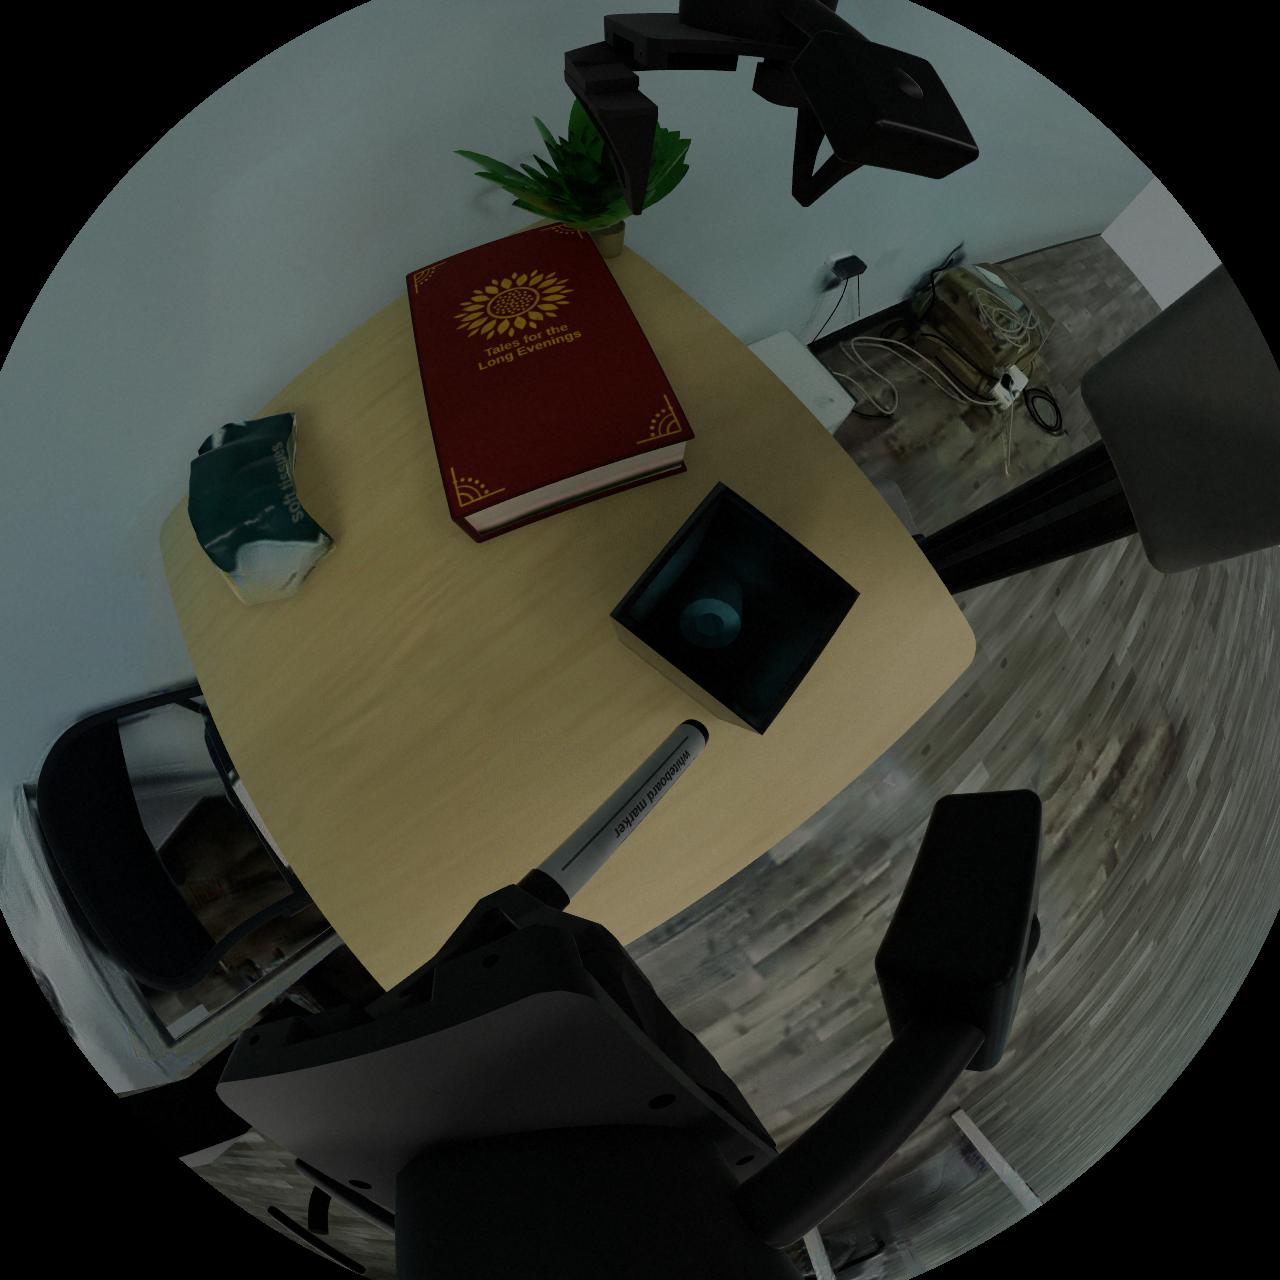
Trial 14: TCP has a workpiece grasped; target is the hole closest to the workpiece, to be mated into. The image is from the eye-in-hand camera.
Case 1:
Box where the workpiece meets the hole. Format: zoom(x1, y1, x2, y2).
zoom(520, 490, 870, 840)
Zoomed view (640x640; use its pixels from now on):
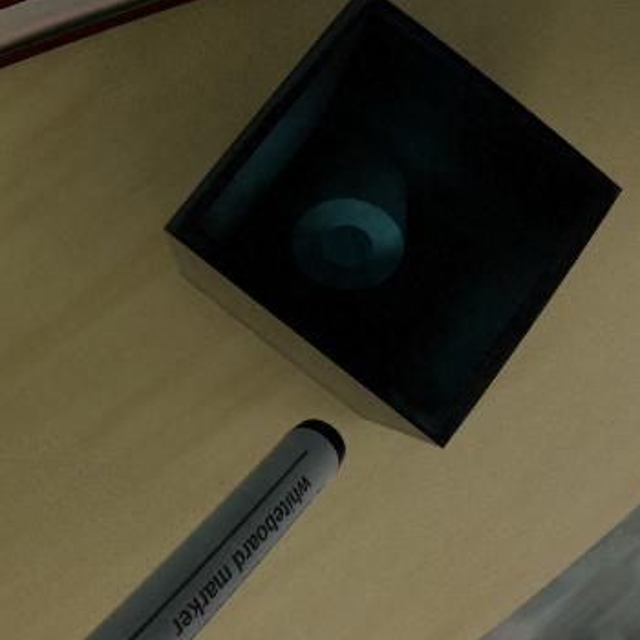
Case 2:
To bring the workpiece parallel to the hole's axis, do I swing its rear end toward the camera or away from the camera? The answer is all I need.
Away
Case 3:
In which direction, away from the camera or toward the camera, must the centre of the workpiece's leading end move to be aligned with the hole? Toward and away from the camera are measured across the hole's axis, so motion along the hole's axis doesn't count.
Away
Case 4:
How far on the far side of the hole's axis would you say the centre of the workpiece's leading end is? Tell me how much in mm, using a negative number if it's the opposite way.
-2.7
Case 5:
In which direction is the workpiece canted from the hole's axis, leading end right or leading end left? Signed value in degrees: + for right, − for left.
22
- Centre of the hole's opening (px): [347, 246]
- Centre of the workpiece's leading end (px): [322, 440]
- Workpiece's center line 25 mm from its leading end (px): [273, 496]
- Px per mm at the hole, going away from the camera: 2.4
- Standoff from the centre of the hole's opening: 90.7 mm
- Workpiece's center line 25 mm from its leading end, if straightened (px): [309, 517]
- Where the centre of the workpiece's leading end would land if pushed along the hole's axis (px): [352, 240]
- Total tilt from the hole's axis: 24°
